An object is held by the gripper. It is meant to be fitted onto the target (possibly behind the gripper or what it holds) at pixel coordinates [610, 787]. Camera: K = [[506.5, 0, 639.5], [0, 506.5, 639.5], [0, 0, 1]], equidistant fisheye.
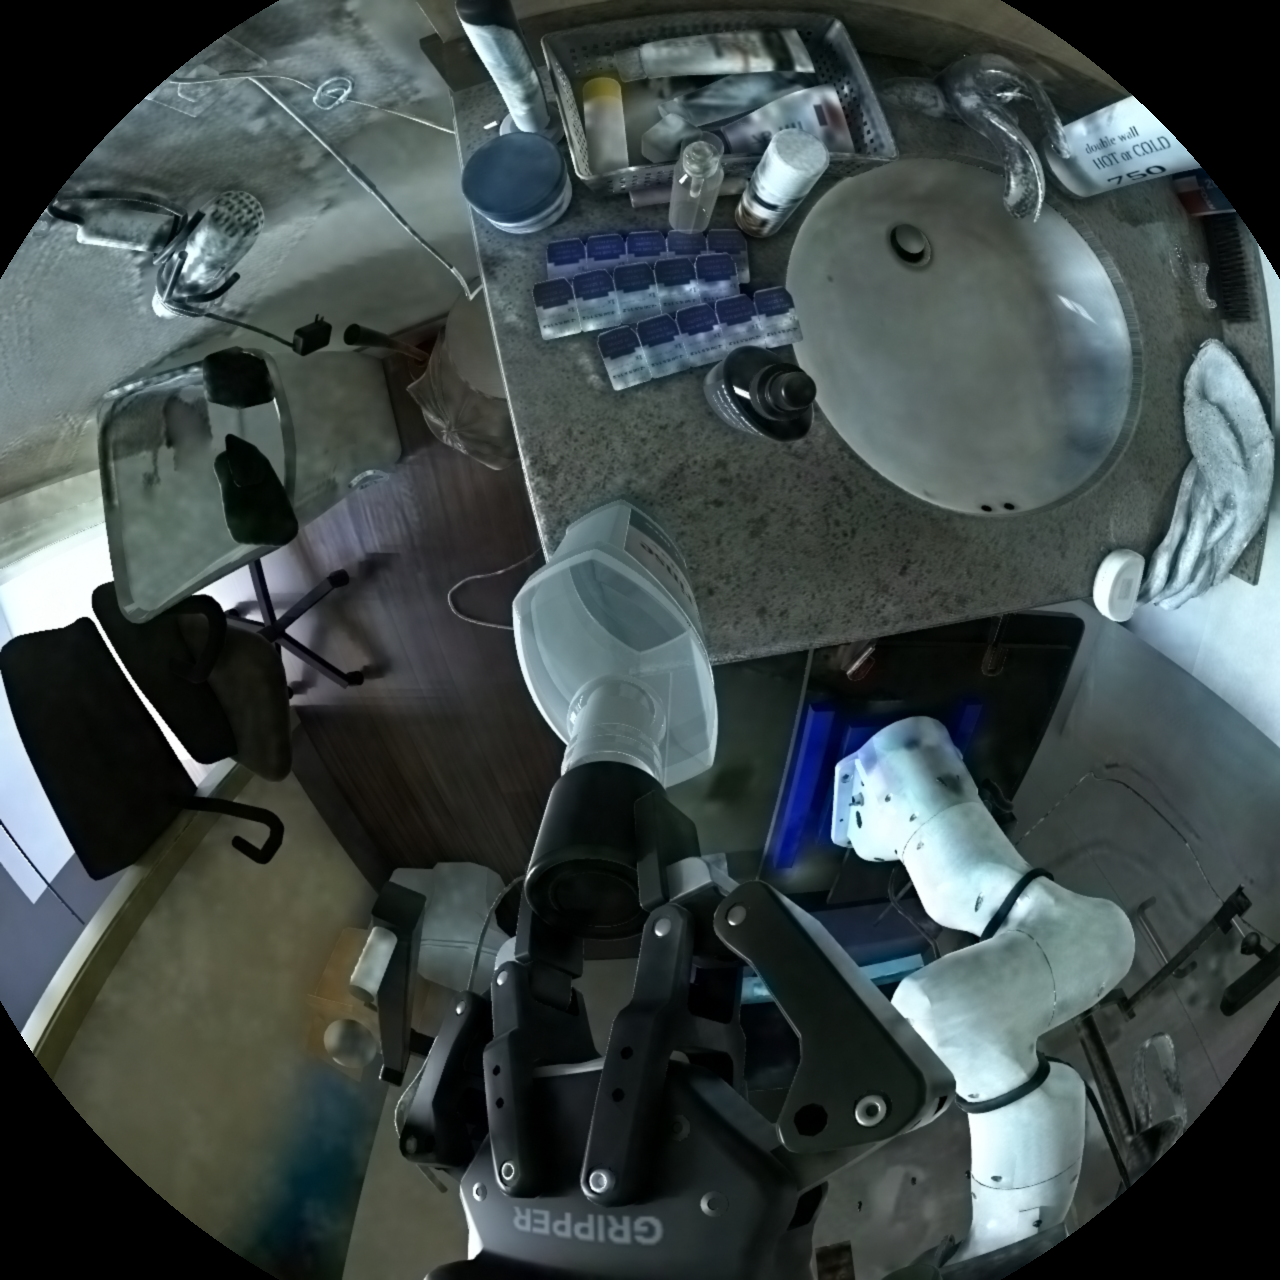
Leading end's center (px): [609, 809]
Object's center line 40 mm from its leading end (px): [596, 900]
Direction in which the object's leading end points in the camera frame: [0.04, -0.37, 0.93]
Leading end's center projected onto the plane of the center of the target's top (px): [611, 790]
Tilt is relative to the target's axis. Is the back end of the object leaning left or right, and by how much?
Left, 2°
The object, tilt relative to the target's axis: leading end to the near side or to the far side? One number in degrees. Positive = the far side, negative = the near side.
4
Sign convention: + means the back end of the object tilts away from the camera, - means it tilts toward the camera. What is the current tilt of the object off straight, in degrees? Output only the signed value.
-4
